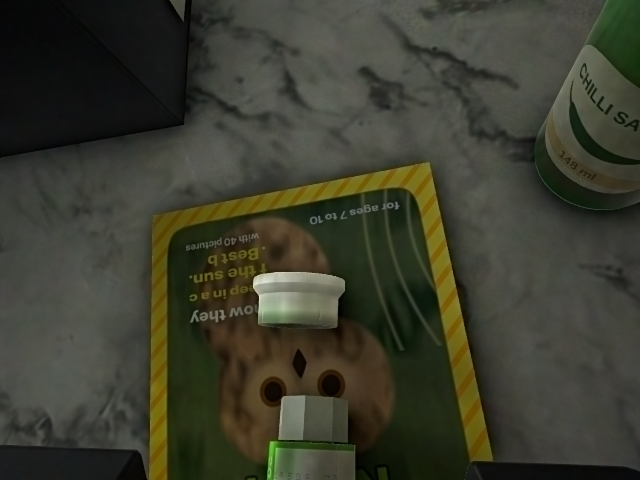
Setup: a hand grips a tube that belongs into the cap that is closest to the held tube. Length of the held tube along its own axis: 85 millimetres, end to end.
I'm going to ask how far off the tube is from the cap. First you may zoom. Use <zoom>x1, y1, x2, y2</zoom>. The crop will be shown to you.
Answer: <zoom>150, 230, 400, 480</zoom>
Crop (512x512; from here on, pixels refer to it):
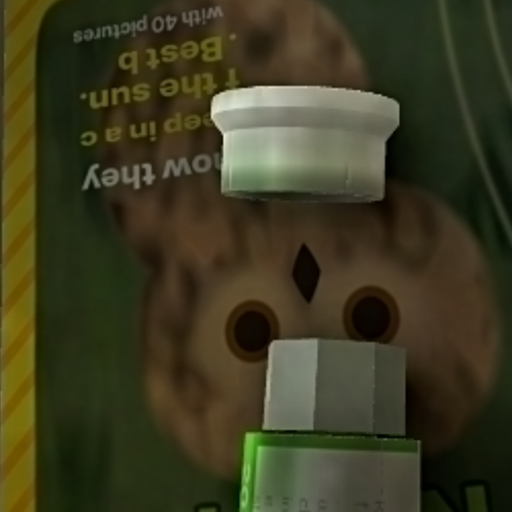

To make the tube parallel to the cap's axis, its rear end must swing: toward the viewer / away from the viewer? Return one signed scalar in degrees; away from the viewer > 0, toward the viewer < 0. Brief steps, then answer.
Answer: If it were straight, the tube would be seen about 95° from end-on
It's seen about 85° from end-on
Its rear end leans 95 - 85 = 10° toward the viewer, so its leading end points away from the viewer
=> 10

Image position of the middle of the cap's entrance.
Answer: (302, 197)

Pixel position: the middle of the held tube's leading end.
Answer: (336, 346)

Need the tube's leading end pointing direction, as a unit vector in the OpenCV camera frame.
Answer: [0.04, -0.90, 0.44]

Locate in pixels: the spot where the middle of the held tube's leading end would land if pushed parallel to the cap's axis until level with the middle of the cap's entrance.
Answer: (340, 198)
